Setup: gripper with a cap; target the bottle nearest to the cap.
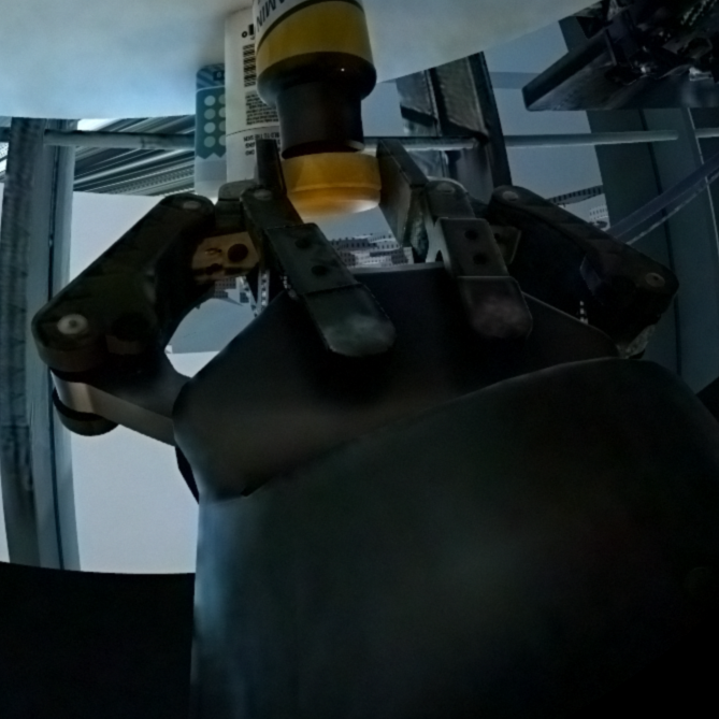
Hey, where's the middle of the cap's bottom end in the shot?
(323, 167)

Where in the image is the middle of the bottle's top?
(323, 152)

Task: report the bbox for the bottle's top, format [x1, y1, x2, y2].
[280, 139, 365, 163]

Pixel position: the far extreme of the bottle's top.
(324, 163)

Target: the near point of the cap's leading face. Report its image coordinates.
(321, 153)

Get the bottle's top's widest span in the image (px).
85

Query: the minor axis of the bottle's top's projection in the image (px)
22

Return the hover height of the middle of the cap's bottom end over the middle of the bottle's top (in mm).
7.2

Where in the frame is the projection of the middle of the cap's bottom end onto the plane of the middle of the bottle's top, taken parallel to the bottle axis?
(321, 148)

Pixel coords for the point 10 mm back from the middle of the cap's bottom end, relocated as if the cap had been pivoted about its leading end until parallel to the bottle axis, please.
(325, 195)

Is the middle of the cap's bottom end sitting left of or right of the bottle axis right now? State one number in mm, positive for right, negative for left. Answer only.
-0.5

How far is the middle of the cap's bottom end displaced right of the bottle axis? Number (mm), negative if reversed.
-0.5

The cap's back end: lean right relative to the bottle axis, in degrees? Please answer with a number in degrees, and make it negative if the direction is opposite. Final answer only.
0

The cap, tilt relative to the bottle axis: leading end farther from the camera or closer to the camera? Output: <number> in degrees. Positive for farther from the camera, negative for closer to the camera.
0

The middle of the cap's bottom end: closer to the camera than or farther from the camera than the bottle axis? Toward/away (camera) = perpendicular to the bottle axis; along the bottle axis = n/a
Closer

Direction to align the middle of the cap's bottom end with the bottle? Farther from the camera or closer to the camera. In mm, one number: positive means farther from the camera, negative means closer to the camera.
6.2
